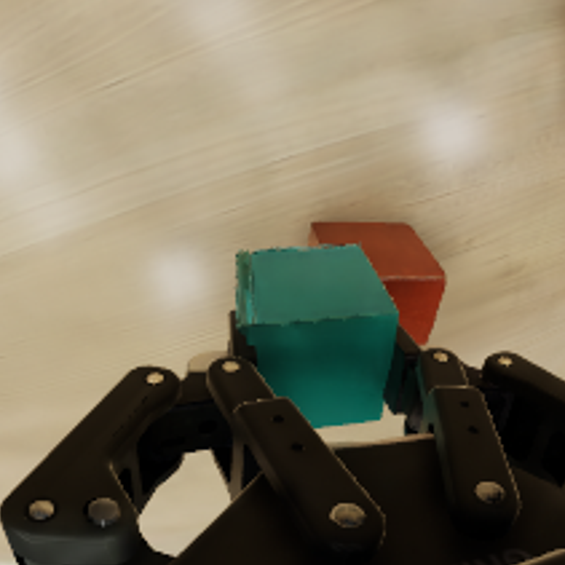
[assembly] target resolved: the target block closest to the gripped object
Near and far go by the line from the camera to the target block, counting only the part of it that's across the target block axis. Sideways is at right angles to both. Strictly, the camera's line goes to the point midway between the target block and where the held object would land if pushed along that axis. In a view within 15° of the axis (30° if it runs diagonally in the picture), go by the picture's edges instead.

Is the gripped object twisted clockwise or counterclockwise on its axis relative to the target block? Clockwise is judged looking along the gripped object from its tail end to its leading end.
Counterclockwise

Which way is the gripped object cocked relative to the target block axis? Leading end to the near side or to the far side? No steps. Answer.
Far side

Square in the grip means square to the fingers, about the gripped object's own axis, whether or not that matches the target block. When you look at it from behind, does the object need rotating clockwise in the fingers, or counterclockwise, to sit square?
clockwise

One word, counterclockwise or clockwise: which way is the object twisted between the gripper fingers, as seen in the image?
counterclockwise

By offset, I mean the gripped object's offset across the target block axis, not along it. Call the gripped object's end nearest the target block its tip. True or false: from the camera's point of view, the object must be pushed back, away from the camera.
True

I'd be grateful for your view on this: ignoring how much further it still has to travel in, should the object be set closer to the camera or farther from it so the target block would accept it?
farther

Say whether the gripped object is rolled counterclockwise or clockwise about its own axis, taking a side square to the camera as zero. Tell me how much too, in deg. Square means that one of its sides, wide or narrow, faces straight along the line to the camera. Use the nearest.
Clockwise, 14 degrees
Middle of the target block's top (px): (381, 327)
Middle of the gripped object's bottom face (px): (299, 299)
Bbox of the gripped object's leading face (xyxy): [236, 240, 360, 352]
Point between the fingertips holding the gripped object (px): (306, 330)
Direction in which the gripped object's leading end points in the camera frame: [-0.02, -0.42, 0.91]
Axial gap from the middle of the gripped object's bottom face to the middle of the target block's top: 3.1 mm
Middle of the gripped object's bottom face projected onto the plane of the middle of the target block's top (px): (298, 295)
